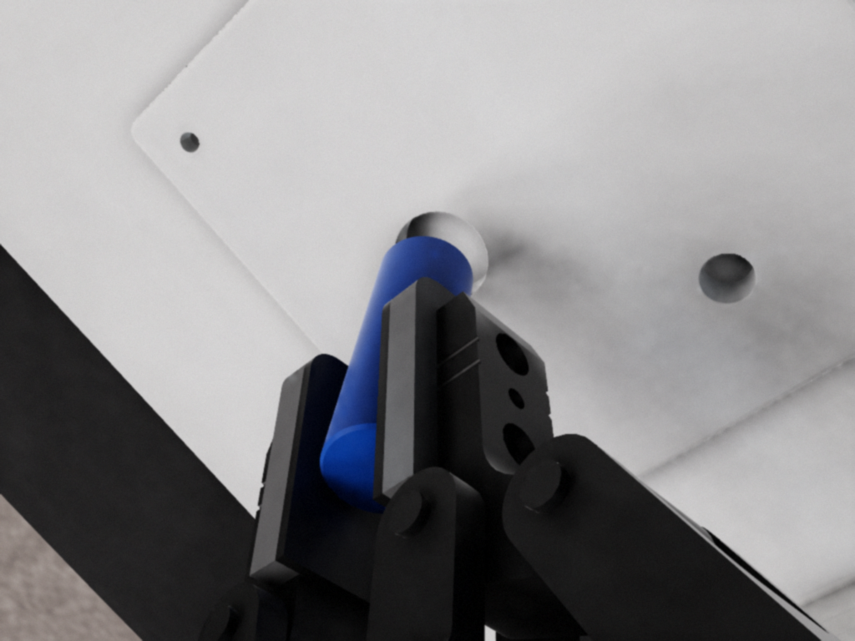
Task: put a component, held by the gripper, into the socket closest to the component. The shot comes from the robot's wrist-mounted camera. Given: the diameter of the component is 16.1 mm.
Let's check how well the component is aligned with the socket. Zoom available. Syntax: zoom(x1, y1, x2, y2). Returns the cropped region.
zoom(360, 170, 530, 340)
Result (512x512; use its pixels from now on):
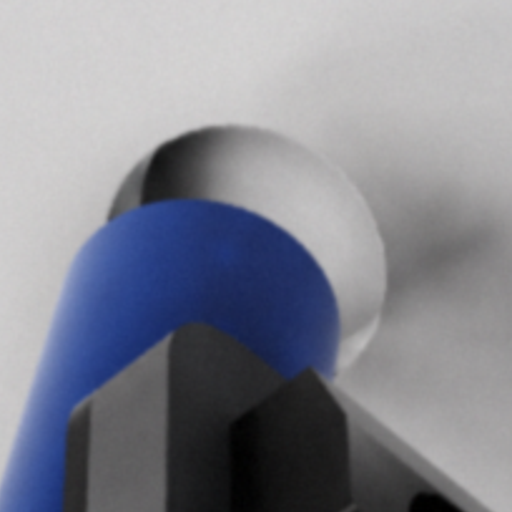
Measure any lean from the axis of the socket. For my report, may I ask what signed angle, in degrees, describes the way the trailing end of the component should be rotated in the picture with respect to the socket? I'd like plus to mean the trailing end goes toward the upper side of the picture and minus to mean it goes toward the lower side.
+10.0°
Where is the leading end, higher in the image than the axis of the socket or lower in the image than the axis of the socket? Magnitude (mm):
0 mm
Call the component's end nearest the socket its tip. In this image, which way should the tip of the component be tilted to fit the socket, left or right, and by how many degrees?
Right, 7.9 degrees
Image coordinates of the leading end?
(200, 318)
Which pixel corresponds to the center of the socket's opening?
(243, 265)
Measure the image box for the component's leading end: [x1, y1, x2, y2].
[60, 194, 340, 436]
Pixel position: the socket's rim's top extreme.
(243, 126)
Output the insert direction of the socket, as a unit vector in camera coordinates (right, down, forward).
[0.26, -0.40, 0.88]
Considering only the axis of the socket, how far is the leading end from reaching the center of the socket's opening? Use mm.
10 mm
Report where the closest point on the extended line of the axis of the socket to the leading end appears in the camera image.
(199, 325)
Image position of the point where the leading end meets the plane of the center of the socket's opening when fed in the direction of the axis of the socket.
(243, 258)
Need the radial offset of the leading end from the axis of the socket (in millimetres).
0
